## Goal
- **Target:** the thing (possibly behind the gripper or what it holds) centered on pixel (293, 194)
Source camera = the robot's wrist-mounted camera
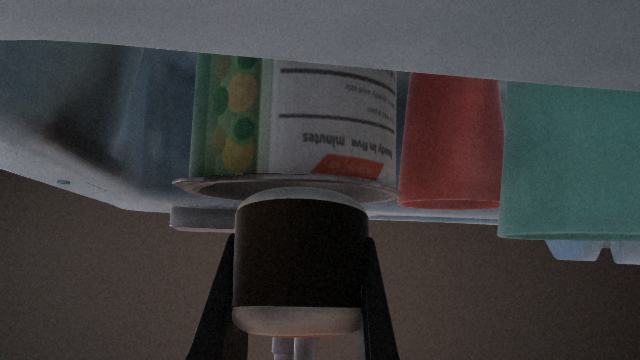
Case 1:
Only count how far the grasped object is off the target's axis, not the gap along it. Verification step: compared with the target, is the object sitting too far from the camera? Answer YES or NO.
NO

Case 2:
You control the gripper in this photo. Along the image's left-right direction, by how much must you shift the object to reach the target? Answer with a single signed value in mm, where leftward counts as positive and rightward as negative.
+2.9 mm

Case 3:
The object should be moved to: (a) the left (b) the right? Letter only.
a

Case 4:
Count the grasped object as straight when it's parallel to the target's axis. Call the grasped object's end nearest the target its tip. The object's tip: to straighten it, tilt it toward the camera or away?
Toward, by 10°.

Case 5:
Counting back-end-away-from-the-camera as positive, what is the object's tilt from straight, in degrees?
-10 degrees
